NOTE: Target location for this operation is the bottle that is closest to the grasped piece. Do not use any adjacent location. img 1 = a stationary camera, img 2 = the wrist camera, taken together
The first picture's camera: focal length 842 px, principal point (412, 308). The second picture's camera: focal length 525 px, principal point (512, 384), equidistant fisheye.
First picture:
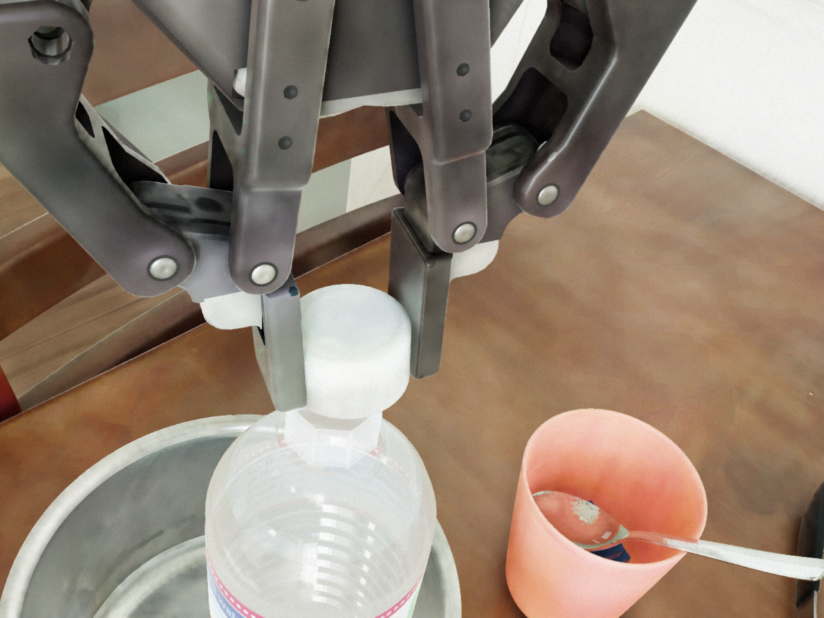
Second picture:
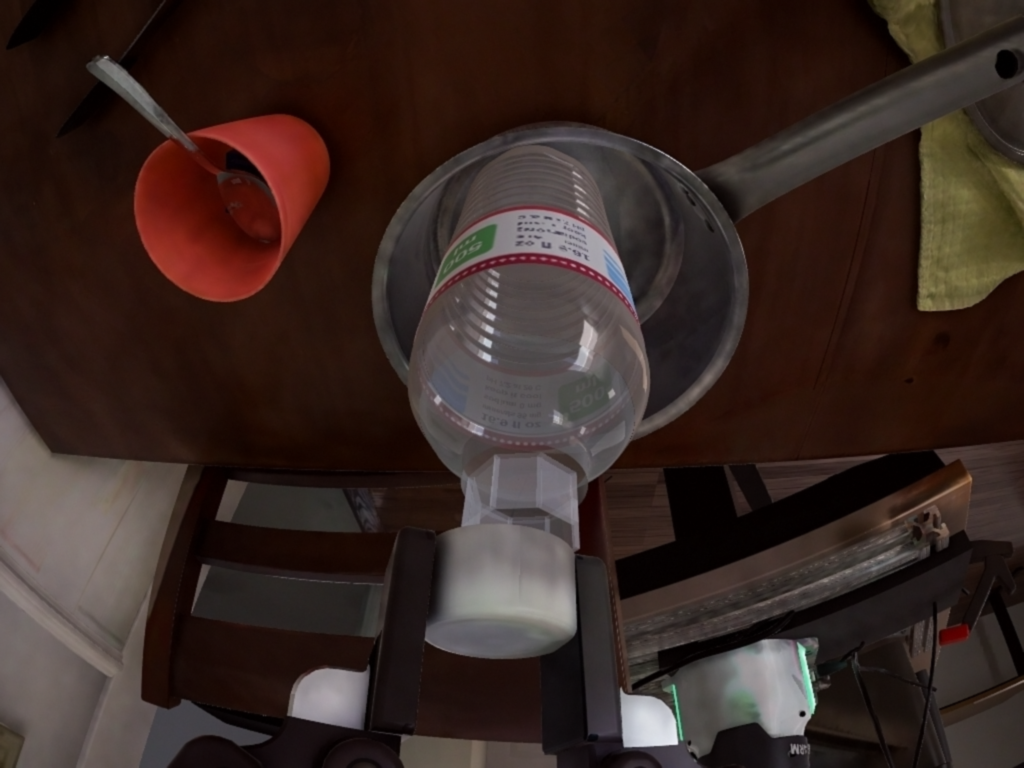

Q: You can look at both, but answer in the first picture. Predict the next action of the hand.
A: Tilt the grasped piece's rear end 4.8° right and 2.6° closer to the camera, pivoting on its leading end. Move the grasped piece 2.3 mm left and 3.9 mm closer to the camera. Then guide it straight on.
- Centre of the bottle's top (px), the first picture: (335, 396)
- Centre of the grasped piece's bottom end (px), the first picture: (347, 373)
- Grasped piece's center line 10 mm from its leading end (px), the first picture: (347, 343)
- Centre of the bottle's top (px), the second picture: (521, 538)
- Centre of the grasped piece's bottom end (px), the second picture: (499, 560)
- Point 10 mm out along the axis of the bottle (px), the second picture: (519, 581)
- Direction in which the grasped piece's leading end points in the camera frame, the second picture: [0.01, -0.70, 0.71]
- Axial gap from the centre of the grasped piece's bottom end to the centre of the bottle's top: 4.6 mm
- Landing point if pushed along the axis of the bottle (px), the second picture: (500, 541)
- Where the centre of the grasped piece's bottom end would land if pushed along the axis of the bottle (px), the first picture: (346, 385)

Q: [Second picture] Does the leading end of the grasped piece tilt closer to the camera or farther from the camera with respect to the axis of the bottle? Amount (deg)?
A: 5.0° closer

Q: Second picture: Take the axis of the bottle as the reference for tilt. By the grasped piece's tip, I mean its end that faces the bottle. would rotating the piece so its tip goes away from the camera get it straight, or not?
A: yes
